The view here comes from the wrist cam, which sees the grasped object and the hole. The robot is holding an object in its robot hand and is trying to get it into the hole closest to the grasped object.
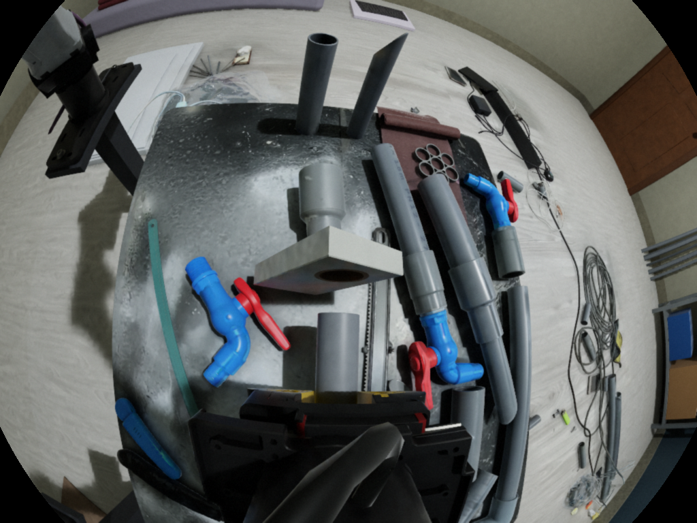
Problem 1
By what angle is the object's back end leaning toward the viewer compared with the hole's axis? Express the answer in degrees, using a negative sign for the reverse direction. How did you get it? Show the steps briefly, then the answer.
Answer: If it were straight, the object would be seen about 84° from end-on
It's seen about 85° from end-on
Its back end leans 85 - 84 = 1° away from the viewer, so its leading end points toward the viewer
Final answer: -1
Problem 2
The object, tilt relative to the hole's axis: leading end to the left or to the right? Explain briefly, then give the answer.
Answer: Leading end at (338, 314)
50 mm back along its center line: (336, 389)
If it were straight, that would be at (338, 389)
The difference has a component of 2.2 px to the left
At about 1.56 px/mm, that's 2.2 / 1.56 = 1.4 mm
Its back end leans asin(1.4 / 50) = 2° that way, so its leading end points to the right
Final answer: right
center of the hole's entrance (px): (341, 276)
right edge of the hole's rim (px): (364, 276)
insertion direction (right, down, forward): [0.00, -0.96, 0.29]
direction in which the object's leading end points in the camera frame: [0.03, -0.96, 0.28]
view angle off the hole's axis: 76 degrees
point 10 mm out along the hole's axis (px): (341, 292)
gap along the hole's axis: 22.5 mm
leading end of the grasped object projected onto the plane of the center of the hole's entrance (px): (339, 280)
